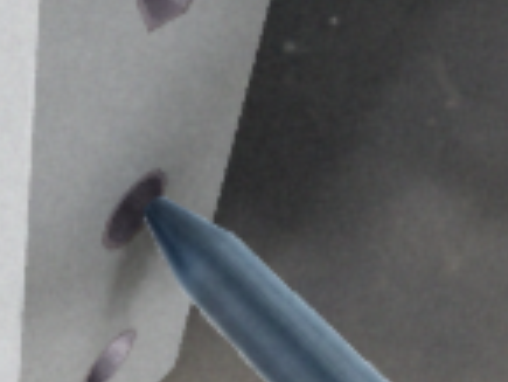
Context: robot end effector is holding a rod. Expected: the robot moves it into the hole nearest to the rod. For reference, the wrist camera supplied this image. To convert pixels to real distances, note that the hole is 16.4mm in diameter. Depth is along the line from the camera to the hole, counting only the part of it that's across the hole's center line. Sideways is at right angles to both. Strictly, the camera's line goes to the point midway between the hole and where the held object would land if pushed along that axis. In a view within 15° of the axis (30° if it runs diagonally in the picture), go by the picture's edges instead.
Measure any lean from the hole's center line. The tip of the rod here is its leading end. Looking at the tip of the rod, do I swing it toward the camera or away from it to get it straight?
Toward

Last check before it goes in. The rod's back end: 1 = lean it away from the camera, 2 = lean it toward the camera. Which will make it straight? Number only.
1

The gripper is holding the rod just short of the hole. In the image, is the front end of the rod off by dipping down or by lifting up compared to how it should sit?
up

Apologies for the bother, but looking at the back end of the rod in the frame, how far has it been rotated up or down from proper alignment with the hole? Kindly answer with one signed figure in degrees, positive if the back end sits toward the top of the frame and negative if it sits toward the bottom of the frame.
-7°

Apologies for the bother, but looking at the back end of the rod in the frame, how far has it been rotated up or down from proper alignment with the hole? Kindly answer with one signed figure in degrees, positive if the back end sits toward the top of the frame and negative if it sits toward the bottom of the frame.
-7°

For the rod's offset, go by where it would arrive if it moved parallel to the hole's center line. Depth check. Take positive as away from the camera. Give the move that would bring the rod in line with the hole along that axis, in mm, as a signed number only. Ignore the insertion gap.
-4.7

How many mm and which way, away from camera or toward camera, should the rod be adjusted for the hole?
4.7 mm toward the camera.

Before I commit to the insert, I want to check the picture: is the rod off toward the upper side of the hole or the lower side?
It's off toward the upper side in the picture.
